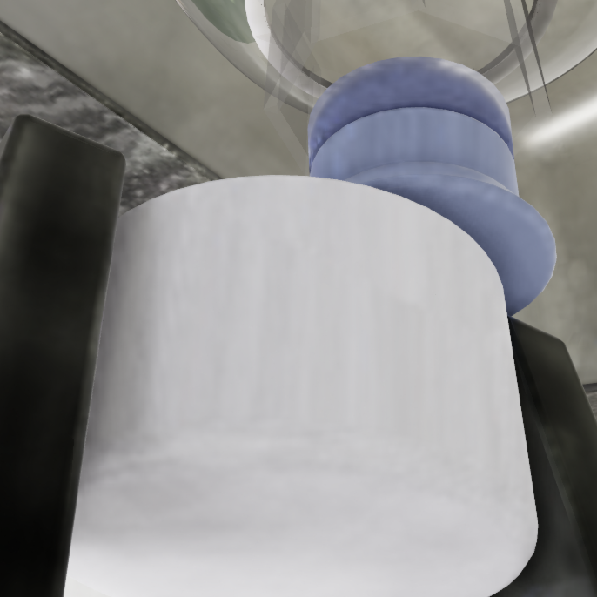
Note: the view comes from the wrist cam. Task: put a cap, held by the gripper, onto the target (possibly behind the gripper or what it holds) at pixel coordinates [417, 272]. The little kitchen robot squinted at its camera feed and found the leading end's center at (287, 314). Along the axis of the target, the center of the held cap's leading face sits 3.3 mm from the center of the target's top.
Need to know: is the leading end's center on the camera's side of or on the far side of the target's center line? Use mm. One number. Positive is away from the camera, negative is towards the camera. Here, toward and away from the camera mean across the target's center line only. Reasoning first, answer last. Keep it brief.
Leading end at (287, 314), target at (417, 272)
Gap along the axis ≈ 3.3 mm
Pushed straight on, it lands at (289, 277)
Its miss has a component of 5.8 px away from the camera
Scale that way ≈ 7.34 px/mm
Offset = 5.8 / 7.34 = 0.8 mm
Final answer: +0.8
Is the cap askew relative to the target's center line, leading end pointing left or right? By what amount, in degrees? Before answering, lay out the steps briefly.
Leading end at (287, 314)
10 mm back along its center line: (282, 441)
If it were straight, that would be at (280, 442)
The difference has a component of 1.9 px right
At about 14.75 px/mm, that's 1.9 / 14.75 = 0.1 mm
Its rear end leans asin(0.1 / 10) = 1° that way, so its leading end points left
Final answer: Left, 1 degree
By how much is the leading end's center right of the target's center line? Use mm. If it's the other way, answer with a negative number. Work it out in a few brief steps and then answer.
Leading end at (287, 314), target at (417, 272)
Gap along the axis ≈ 3.3 mm
Pushed straight on, it lands at (289, 277)
Its miss has a component of 128.1 px left
Scale that way ≈ 12.97 px/mm
Offset = 128.1 / 12.97 = 9.9 mm
Final answer: -9.9
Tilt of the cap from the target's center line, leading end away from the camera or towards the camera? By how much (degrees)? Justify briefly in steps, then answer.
Leading end at (287, 314)
10 mm back along its center line: (282, 441)
If it were straight, that would be at (280, 442)
The difference has a component of 1.1 px towards the camera
At about 6.34 px/mm, that's 1.1 / 6.34 = 0.2 mm
Its rear end leans asin(0.2 / 10) = 1° that way, so its leading end points away from the camera
Final answer: Away, 1 degree
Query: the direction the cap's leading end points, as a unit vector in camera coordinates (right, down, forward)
[0.04, -0.73, 0.69]
